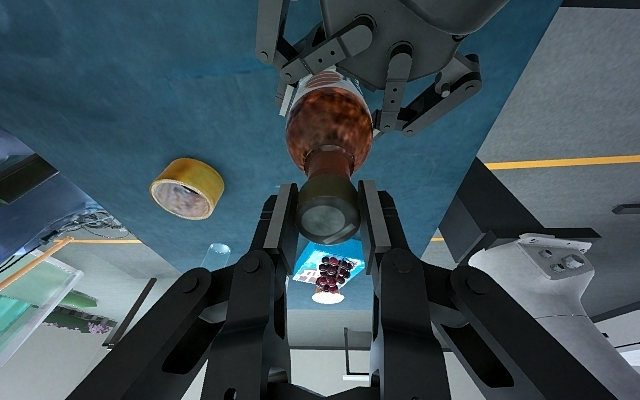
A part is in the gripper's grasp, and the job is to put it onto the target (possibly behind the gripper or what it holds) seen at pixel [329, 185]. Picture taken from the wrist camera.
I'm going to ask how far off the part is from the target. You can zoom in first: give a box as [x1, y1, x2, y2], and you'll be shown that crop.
[270, 130, 380, 240]
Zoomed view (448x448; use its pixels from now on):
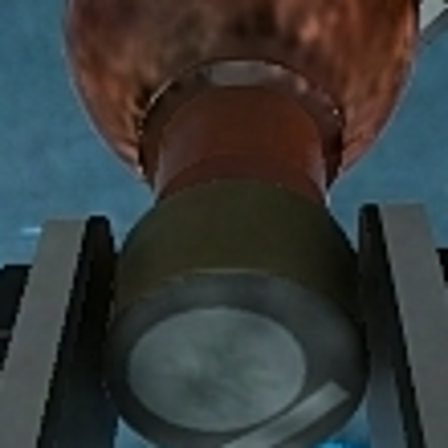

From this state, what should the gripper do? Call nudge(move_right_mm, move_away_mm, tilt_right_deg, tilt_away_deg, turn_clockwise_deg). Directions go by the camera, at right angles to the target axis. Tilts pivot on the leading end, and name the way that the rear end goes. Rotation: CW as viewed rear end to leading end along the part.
nudge(0.5, 2.5, 1, 10, 0)
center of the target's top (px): (240, 225)
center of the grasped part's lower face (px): (236, 287)
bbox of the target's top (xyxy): [151, 152, 330, 288]
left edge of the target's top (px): (151, 226)
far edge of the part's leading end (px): (237, 379)
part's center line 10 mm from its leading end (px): (235, 337)
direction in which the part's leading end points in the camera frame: [0.04, -0.57, 0.82]
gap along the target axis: 15 mm
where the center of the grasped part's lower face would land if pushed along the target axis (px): (236, 211)
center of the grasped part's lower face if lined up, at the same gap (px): (241, 301)
